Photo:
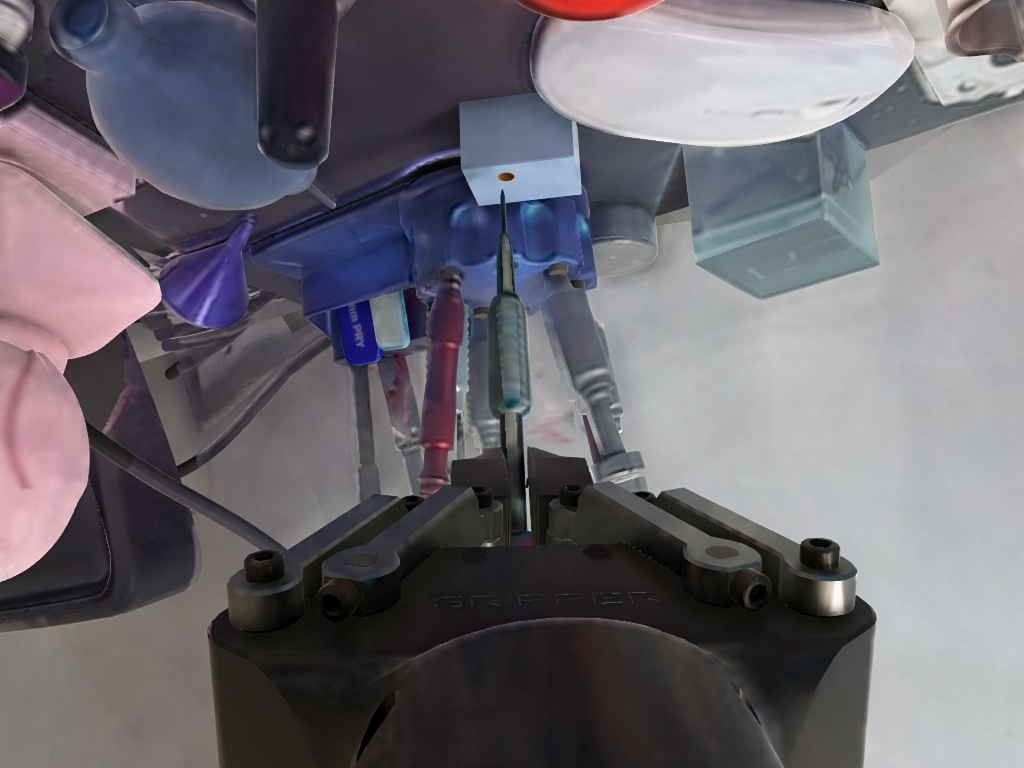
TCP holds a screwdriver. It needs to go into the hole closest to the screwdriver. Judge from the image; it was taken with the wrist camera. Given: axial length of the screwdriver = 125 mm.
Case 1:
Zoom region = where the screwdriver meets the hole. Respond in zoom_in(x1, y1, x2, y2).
zoom_in(420, 120, 580, 280)
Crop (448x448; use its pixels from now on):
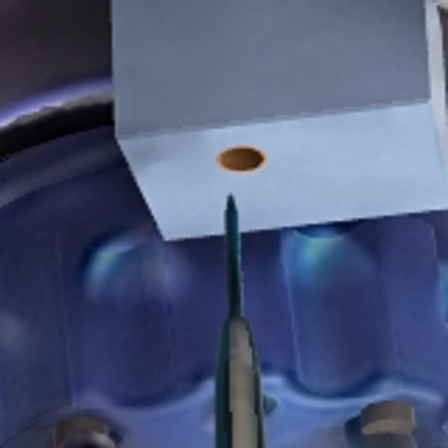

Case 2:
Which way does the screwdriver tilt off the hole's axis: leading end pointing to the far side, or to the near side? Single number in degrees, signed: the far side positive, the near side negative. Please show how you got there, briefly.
If it were straight, the screwdriver would be seen about 63° from end-on
It's seen about 49° from end-on
Its back end leans 63 - 49 = 14° to the near side, so its leading end points to the far side
=> 14

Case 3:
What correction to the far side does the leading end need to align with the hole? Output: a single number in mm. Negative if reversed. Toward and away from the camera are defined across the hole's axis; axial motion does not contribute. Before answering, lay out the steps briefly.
Leading end at (230, 196), hole at (241, 159)
Gap along the axis ≈ 8.9 mm
Pushed straight in, it lands at (227, 124)
Its miss has a component of 35.2 px to the near side
Scale that way ≈ 4.17 px/mm
Offset = 35.2 / 4.17 = 8.4 mm
=> 8.4
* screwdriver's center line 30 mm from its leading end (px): (240, 412)
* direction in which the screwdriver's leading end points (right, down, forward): [-0.04, -0.88, 0.48]
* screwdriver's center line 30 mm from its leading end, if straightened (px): (240, 445)
